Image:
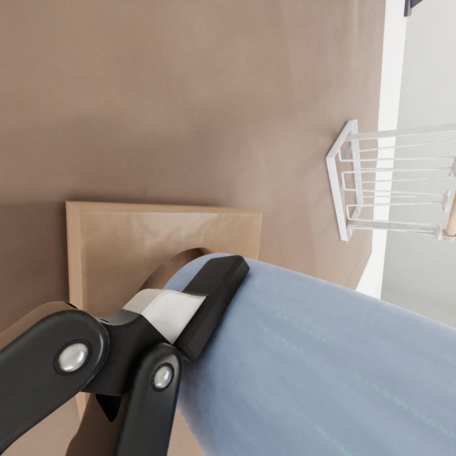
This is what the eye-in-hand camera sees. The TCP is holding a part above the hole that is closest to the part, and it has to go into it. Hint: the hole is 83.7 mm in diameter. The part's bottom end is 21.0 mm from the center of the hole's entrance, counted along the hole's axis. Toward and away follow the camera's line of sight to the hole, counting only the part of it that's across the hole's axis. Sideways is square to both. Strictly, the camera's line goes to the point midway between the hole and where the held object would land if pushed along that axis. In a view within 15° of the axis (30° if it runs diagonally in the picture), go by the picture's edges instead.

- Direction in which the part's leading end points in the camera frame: [-0.55, 0.03, 0.83]
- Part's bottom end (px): (216, 318)
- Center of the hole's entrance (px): (192, 309)
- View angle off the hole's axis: 45.4°
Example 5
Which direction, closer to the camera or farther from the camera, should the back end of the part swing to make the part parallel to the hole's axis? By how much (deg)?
15.1° farther
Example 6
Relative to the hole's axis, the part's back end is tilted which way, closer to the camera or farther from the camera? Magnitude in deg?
15.1° closer
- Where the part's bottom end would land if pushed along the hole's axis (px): (196, 303)
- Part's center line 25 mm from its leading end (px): (242, 336)
